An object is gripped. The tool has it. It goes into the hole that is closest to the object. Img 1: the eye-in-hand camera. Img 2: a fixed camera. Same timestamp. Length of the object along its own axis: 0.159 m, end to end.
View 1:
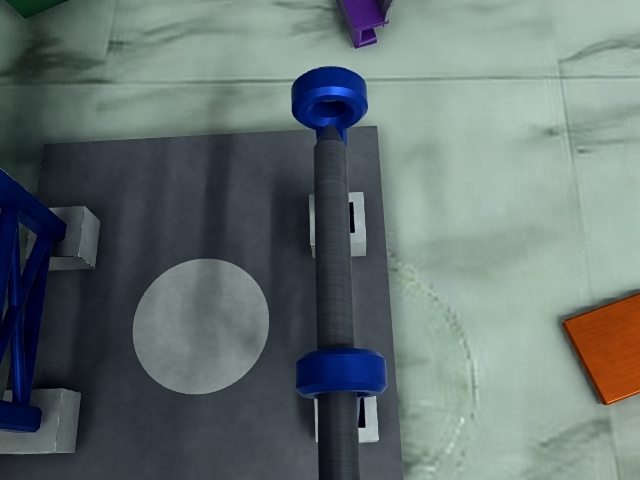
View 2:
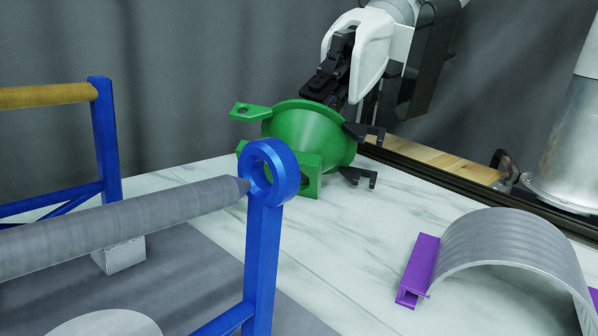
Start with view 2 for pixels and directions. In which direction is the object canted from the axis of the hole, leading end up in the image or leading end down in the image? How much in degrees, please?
3° down
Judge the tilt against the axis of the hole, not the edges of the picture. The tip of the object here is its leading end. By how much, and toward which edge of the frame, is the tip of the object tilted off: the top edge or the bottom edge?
3° toward the bottom edge
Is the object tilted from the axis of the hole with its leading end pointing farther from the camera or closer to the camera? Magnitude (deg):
1° farther
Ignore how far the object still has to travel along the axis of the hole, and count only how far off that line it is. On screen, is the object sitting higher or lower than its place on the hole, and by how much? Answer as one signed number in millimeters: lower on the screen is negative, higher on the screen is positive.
-1.9 mm
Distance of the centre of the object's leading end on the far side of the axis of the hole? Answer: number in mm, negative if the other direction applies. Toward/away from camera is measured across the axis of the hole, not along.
1.7
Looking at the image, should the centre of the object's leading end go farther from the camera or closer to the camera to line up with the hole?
Closer
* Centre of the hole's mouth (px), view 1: (329, 114)
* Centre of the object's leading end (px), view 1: (329, 127)
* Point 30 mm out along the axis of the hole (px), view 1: (333, 188)
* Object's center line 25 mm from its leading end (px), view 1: (331, 187)
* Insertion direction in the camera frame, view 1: [-0.03, -0.93, 0.36]
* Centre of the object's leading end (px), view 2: (248, 184)
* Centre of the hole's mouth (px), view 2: (257, 176)
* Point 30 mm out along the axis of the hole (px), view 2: (190, 198)
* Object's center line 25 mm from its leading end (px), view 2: (192, 200)
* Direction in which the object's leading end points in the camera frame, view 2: [0.66, -0.19, 0.72]
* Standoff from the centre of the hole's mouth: 4.1 mm
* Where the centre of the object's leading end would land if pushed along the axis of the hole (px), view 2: (256, 181)
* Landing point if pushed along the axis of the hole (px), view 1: (329, 117)
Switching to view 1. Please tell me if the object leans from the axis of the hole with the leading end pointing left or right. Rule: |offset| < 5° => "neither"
neither
